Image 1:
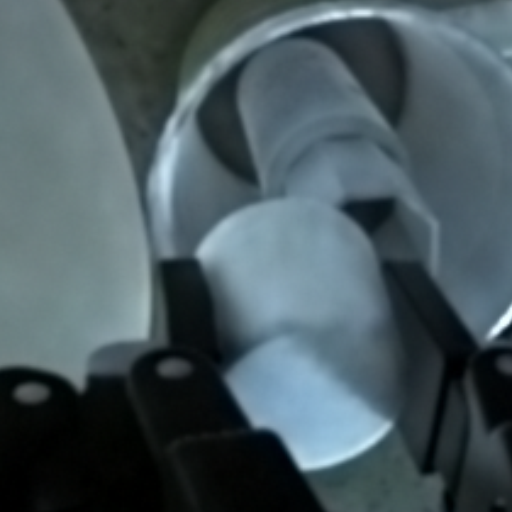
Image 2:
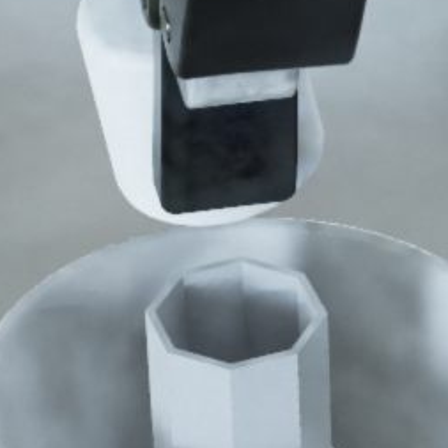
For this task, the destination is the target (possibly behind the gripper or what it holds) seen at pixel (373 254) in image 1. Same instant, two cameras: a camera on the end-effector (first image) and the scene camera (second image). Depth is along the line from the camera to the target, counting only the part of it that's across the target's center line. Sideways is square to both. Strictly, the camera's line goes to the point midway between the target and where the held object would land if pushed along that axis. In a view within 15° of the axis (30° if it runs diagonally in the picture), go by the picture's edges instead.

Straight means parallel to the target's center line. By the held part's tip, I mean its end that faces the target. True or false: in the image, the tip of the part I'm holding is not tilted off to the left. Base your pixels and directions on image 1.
True

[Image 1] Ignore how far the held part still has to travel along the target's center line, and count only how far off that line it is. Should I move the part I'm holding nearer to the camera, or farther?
I should move it farther.

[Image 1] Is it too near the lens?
Yes

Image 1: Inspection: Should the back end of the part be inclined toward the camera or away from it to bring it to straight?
The back end should be inclined 9° toward the camera.

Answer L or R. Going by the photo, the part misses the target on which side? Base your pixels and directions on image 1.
L
